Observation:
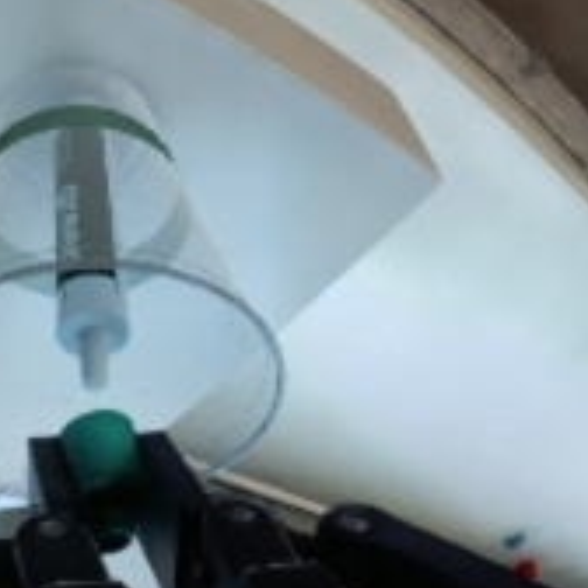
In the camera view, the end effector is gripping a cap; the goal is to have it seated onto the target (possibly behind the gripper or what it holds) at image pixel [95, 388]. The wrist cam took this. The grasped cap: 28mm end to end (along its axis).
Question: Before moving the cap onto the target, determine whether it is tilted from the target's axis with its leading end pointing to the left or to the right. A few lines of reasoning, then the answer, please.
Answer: Leading end at (95, 434)
20 mm back along its center line: (105, 510)
If it were straight, that would be at (97, 516)
The difference has a component of 8.0 px to the right
At about 4.91 px/mm, that's 8.0 / 4.91 = 1.6 mm
Its back end leans asin(1.6 / 20) = 5° that way, so its leading end points to the left
Final answer: left
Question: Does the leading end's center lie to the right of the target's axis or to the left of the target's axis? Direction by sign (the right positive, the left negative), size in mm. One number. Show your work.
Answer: Leading end at (95, 434), target at (95, 388)
Gap along the axis ≈ 13.0 mm
Pushed straight on, it lands at (93, 387)
Its miss has a component of 1.8 px to the left
Scale that way ≈ 4.39 px/mm
Offset = 1.8 / 4.39 = 0.4 mm
Final answer: -0.4
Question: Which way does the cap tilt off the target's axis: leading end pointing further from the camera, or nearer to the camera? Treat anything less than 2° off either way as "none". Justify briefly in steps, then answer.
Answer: Leading end at (95, 434)
20 mm back along its center line: (105, 510)
If it were straight, that would be at (97, 516)
The difference has a component of 4.5 px nearer to the camera
At about 2.36 px/mm, that's 4.5 / 2.36 = 1.9 mm
Its back end leans asin(1.9 / 20) = 5° that way, so its leading end points further from the camera
Final answer: further
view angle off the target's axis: 53°
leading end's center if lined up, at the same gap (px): (97, 436)
